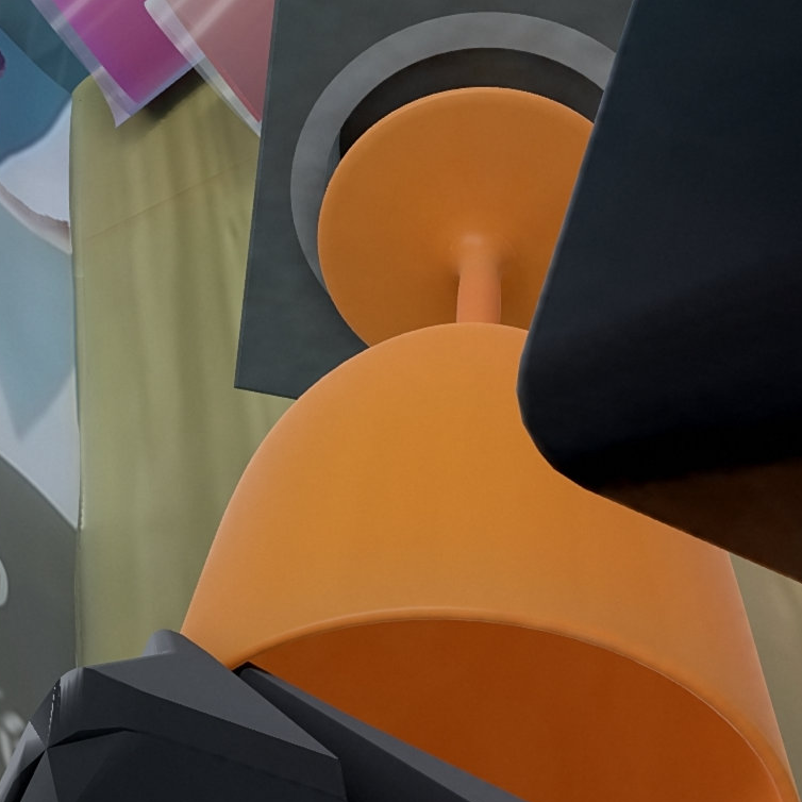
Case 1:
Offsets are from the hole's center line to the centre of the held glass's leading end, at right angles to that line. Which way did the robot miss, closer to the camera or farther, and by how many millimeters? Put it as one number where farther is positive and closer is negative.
+3.1 mm
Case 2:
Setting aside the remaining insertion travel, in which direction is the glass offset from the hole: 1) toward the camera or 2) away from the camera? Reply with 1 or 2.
2
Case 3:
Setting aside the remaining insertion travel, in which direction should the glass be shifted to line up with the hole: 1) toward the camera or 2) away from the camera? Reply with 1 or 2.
1
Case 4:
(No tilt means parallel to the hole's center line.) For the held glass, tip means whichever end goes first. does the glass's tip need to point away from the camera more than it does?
no
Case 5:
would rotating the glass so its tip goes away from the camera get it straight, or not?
no
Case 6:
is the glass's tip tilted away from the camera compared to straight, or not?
yes
